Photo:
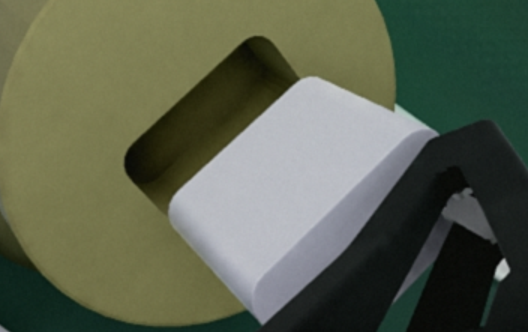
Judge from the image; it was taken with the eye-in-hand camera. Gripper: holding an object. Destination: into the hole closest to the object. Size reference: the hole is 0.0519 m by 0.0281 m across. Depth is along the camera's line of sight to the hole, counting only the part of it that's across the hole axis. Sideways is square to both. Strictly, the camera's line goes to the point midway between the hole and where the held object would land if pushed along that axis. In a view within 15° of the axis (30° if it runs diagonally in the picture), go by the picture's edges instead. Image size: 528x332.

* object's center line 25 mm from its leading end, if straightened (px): (320, 212)
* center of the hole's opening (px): (218, 127)
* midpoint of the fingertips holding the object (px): (481, 161)

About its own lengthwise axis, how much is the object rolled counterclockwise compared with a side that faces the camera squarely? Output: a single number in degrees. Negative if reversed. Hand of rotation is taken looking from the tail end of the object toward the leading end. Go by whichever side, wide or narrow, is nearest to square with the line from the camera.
-13
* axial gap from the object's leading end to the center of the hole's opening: 27.7 mm
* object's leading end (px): (269, 174)
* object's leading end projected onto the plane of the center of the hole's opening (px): (221, 139)
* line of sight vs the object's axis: 30 degrees
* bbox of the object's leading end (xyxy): [156, 65, 370, 282]
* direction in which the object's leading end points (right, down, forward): [-0.45, -0.18, 0.88]

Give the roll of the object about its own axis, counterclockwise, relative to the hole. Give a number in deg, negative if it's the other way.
-1

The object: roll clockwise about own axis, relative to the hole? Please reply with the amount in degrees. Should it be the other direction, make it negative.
+1

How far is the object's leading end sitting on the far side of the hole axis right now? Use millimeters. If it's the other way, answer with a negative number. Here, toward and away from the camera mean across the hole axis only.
+2.9

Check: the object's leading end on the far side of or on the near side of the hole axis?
far side
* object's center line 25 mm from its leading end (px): (314, 207)
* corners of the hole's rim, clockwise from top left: (113, 161), (260, 25), (313, 97), (177, 229)

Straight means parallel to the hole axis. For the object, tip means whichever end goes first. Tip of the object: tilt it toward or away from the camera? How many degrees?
Toward, 5°
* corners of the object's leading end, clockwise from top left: (156, 209), (314, 65), (370, 142), (223, 282)
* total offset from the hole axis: 3.5 mm
